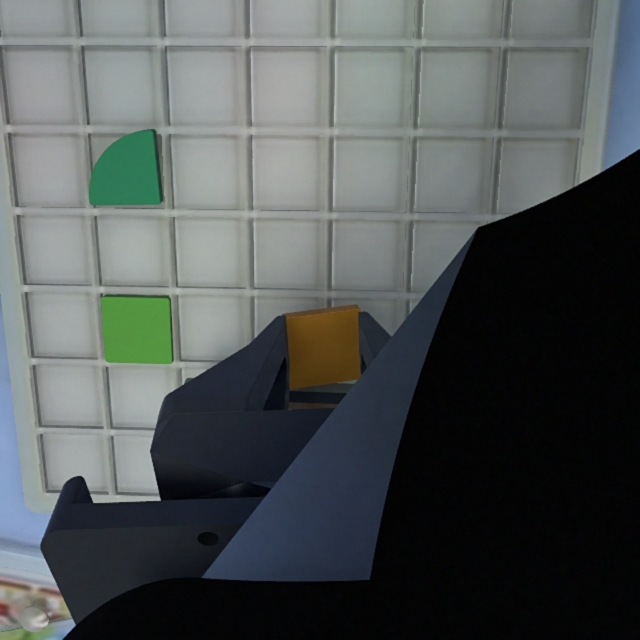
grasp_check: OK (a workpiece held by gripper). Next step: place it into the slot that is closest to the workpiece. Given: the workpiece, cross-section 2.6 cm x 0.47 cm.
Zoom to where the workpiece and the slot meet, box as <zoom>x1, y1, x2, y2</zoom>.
<zoom>240, 270, 420, 450</zoom>
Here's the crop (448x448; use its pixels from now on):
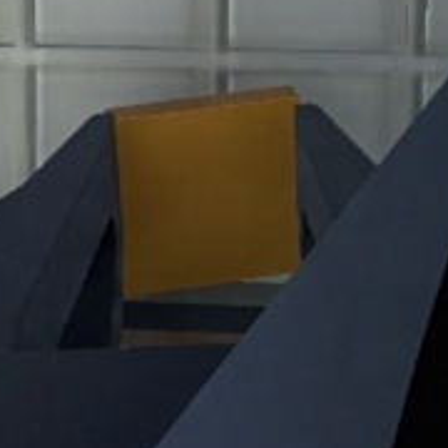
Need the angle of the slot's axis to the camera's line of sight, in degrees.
56
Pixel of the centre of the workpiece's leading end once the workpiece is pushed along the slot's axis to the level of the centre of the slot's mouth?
[213, 289]
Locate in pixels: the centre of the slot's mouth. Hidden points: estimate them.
[209, 318]
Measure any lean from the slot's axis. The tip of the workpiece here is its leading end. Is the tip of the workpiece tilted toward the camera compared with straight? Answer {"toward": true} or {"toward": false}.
{"toward": true}
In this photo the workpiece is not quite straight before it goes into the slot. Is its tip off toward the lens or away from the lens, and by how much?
Toward the lens, 3°
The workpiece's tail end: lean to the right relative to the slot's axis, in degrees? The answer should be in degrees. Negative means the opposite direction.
-4
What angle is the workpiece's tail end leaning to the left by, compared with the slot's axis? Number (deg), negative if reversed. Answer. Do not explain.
+4
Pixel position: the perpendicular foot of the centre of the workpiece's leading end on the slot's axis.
[210, 304]
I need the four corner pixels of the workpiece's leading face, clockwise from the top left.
[117, 281], [302, 255], [310, 271], [121, 298]
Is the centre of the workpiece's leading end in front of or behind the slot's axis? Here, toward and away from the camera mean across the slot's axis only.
Behind
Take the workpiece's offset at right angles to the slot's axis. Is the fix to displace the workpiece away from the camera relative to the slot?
No
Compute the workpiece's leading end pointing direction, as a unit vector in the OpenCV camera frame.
[0.07, 0.91, 0.41]
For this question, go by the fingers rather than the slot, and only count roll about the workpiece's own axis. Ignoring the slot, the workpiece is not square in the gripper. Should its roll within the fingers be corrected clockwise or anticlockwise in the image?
Clockwise
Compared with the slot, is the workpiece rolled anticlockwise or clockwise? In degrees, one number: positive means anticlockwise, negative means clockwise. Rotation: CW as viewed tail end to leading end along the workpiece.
+14
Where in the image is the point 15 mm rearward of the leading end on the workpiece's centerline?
[206, 178]
